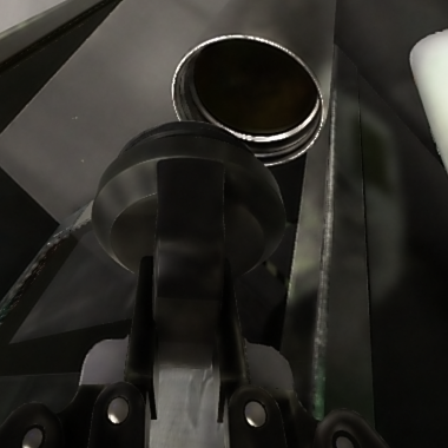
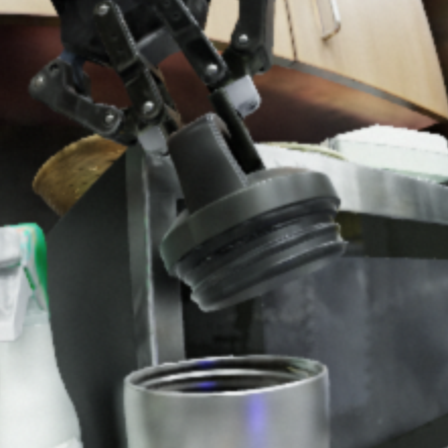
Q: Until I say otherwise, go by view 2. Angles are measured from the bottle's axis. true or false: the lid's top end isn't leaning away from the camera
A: false

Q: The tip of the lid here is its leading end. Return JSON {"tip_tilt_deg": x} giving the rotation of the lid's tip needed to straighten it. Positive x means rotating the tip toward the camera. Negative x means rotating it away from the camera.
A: {"tip_tilt_deg": -4}

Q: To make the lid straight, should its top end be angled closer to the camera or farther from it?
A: It should be angled closer to the camera.

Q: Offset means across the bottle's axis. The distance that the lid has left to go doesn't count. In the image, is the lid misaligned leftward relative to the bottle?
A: No

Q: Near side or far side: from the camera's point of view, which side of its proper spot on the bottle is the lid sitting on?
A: Far side

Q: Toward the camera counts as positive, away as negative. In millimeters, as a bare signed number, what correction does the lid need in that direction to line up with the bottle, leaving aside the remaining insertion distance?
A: 16.5

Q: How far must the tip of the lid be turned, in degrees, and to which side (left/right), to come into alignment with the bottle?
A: 19 degrees, left

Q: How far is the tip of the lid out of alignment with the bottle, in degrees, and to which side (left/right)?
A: 19 degrees, right

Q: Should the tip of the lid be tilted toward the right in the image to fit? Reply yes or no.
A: no
